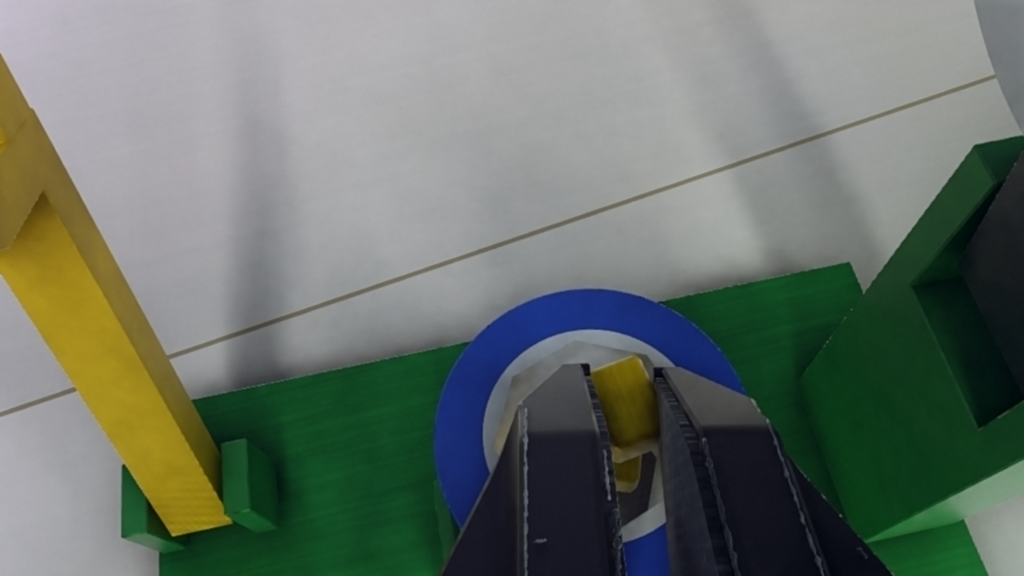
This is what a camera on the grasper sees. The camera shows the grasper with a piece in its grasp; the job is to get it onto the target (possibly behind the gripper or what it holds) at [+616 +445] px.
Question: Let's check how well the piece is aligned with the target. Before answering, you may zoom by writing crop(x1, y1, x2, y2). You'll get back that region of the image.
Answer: crop(480, 326, 730, 576)
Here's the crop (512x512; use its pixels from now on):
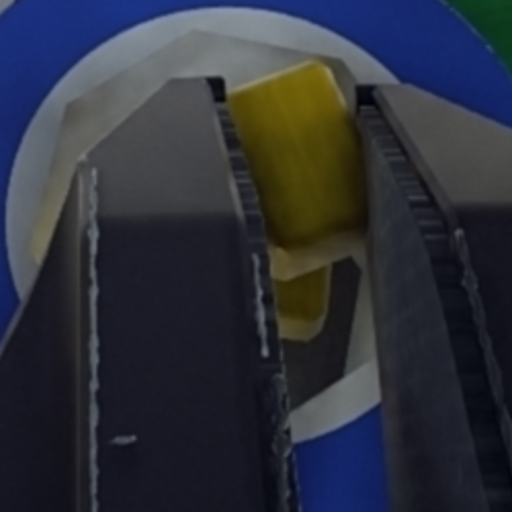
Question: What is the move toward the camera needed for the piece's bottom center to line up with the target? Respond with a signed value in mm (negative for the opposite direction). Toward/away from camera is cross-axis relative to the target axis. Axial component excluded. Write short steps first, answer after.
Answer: Bottom at [292, 190], target at [280, 243]
Gap along the axis ≈ 20.4 mm
Pushed straight on, it lands at [275, 270]
Its miss has a component of 27.7 px toward the camera
Scale that way ≈ 12.86 px/mm
Offset = 27.7 / 12.86 = 2.2 mm
Answer: -2.2
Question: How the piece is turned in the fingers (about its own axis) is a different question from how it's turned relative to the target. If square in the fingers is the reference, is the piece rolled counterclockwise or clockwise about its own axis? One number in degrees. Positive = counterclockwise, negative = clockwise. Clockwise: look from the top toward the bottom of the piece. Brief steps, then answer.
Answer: Across its bottom, its midline runs from [235, 211] to [349, 168]
Square in the fingers, that would run from [230, 191] to [354, 188]
So it's rolled about 20° counterclockwise
Answer: +20
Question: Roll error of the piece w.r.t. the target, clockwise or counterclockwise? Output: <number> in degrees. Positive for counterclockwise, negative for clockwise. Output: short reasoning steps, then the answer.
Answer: Across its bottom, its midline runs from [235, 211] to [349, 168]
Matched to the target, that would run from [231, 182] to [354, 198]
So it's rolled about 29° counterclockwise
Answer: +29
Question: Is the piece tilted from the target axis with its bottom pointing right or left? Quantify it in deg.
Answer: 0 degrees
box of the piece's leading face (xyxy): [202, 94, 385, 290]
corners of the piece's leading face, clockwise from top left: [202, 136], [314, 94], [385, 245], [269, 290]
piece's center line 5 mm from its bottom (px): [297, 165]
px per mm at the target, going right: 13.3
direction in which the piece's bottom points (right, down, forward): [0.05, 0.44, 0.89]
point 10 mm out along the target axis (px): [288, 205]
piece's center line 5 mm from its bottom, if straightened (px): [297, 166]
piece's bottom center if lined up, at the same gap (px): [298, 159]
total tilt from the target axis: 0 degrees
